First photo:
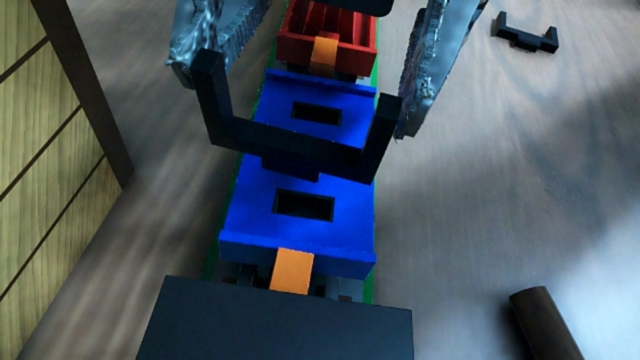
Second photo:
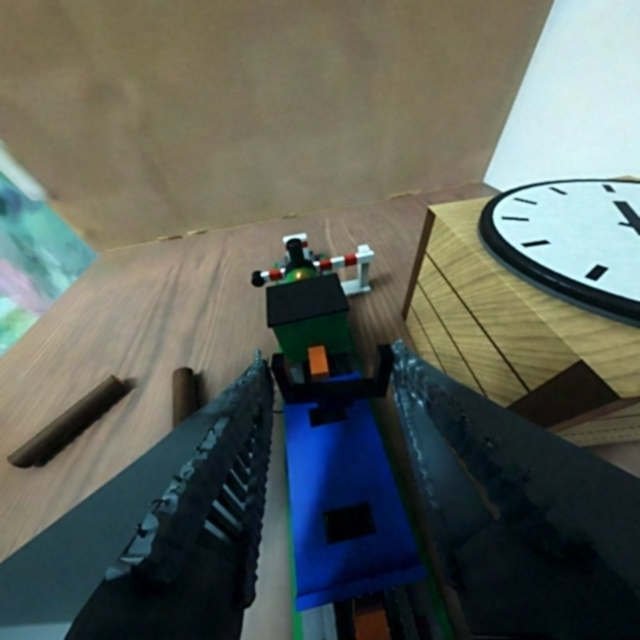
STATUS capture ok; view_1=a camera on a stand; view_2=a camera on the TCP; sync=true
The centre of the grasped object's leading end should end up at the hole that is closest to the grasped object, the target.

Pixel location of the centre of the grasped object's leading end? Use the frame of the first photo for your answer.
(292, 169)
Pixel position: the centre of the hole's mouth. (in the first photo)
(304, 204)
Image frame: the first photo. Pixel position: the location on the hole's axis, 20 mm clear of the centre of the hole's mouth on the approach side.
(310, 174)
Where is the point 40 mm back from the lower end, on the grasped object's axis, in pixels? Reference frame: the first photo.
(296, 90)
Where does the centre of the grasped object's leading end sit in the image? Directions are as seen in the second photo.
(335, 402)
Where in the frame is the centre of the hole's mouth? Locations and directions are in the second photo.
(327, 414)
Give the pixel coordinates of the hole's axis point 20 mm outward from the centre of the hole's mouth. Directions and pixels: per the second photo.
(324, 403)
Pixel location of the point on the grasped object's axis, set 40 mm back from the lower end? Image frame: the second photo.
(331, 359)
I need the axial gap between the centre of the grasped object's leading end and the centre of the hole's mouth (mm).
19.7 mm
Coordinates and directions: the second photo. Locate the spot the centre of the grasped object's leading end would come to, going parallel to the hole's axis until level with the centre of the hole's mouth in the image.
(337, 413)
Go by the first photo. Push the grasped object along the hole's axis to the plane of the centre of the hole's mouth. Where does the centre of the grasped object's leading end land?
(288, 199)
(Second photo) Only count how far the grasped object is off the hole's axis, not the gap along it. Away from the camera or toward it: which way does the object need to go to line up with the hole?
away
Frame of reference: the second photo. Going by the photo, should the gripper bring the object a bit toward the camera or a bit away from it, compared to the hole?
A bit away from the camera, 1.3 mm.
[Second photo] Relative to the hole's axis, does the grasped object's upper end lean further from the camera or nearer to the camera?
further
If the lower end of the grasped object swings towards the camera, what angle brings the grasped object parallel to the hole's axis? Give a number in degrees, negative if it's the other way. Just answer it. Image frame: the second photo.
-7.6
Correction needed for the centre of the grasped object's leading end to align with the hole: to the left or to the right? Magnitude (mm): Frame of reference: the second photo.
left, 6.4 mm
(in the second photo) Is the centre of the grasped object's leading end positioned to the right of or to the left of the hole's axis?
right
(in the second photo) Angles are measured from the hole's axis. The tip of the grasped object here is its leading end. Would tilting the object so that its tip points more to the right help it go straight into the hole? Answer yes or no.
yes
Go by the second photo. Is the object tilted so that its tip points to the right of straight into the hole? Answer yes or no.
no
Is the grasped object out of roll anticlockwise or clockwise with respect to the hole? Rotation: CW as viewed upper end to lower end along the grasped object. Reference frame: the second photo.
clockwise
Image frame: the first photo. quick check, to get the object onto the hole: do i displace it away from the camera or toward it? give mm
toward the camera, 1.1 mm
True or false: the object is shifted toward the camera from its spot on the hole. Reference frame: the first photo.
False
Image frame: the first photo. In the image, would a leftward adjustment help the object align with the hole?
No
